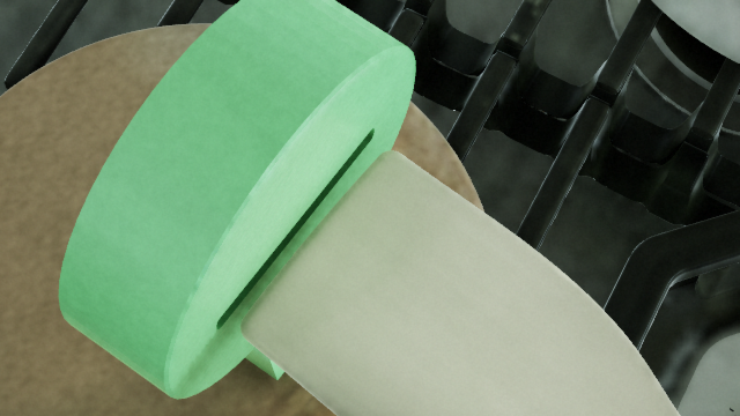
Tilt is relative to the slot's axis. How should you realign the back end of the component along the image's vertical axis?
Tilt it up

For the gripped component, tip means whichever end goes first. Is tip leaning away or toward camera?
toward

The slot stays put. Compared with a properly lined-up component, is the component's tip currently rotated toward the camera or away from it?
The tip is rotated 4.7° toward the camera.

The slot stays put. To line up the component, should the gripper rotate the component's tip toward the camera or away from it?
Rotate the tip 4.7° away from the camera.
